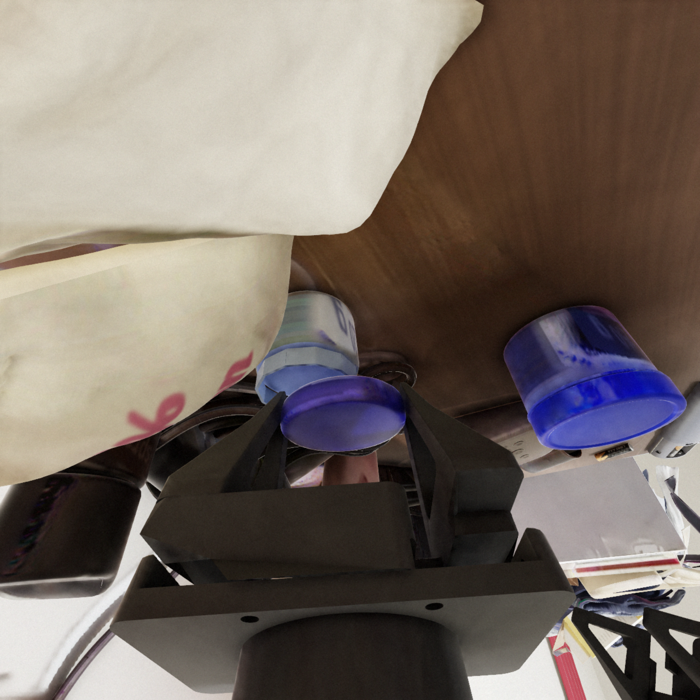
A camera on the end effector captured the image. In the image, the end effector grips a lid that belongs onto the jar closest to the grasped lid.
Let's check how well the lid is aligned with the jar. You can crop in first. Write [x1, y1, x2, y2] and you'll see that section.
[230, 230, 520, 520]
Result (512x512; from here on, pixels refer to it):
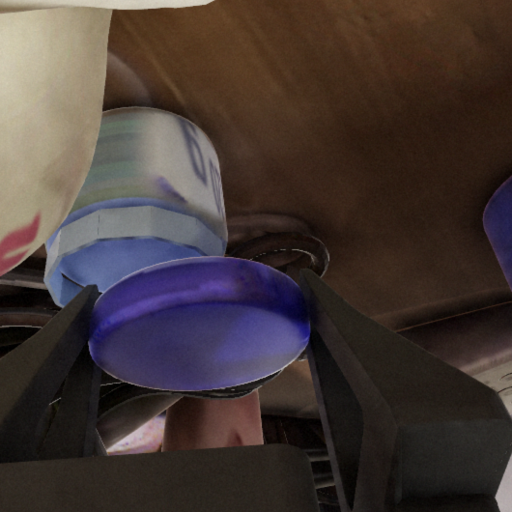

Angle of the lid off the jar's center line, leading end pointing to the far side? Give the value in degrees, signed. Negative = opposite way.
0

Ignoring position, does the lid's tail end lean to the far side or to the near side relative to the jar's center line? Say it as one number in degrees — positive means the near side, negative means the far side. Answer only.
0

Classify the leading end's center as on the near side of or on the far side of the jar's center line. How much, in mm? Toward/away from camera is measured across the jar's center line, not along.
5.0 mm to the near side

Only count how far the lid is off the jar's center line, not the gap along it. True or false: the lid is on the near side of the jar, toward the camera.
True
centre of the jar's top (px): [137, 287]
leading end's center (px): [200, 309]
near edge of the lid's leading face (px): [205, 251]
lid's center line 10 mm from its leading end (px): [202, 342]
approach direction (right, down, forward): [-0.06, -0.79, 0.61]
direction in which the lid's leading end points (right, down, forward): [-0.06, -0.78, 0.62]
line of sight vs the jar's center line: 60°
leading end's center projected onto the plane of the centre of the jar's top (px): [198, 277]
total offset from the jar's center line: 19.0 mm
